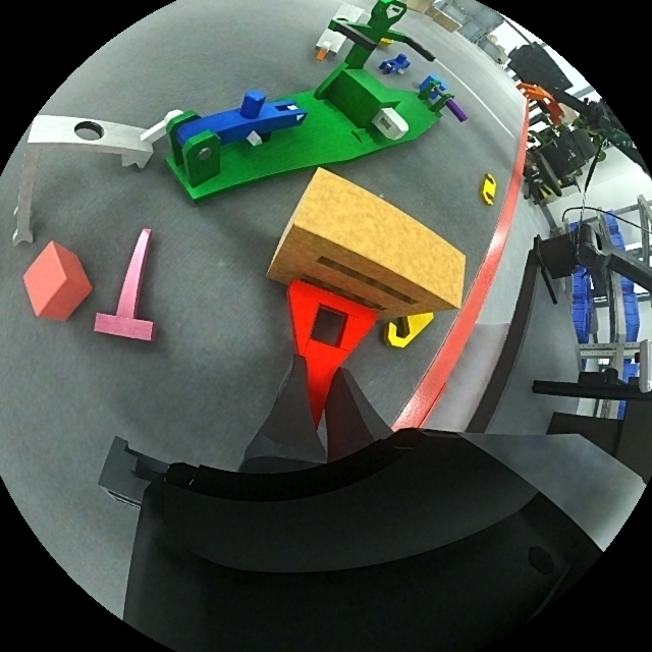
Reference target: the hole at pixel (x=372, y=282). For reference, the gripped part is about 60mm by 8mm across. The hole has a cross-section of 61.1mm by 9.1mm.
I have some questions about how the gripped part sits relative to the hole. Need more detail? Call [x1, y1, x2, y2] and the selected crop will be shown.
[220, 180, 440, 400]
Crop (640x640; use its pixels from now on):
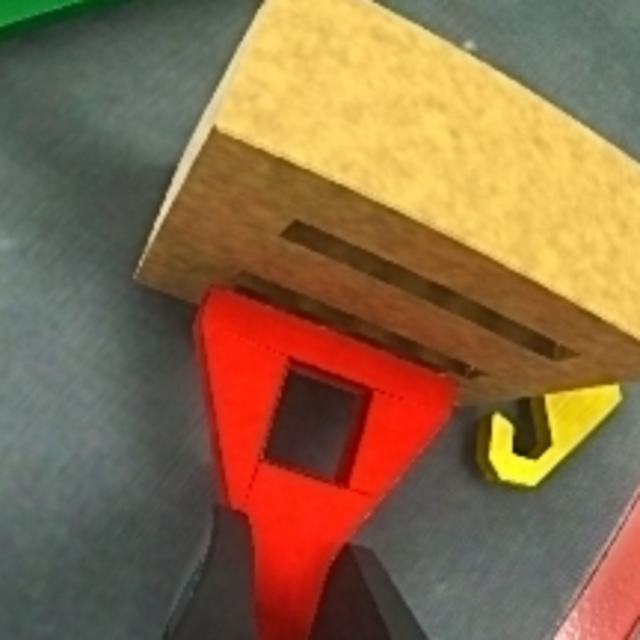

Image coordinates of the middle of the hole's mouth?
(442, 297)

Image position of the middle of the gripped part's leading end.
(336, 337)

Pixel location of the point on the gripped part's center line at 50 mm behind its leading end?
(272, 562)

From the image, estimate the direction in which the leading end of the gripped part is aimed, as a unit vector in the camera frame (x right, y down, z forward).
[0.27, -0.95, 0.16]

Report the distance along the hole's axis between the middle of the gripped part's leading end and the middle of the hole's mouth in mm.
3 mm

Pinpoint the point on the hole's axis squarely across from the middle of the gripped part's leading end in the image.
(437, 314)

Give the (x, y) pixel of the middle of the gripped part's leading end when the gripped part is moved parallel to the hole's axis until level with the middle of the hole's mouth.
(341, 323)

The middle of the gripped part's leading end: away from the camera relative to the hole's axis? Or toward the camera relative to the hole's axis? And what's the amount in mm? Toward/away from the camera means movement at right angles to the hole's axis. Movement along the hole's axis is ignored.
away, 30 mm

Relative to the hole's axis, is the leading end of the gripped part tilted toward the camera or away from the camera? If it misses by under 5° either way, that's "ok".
ok
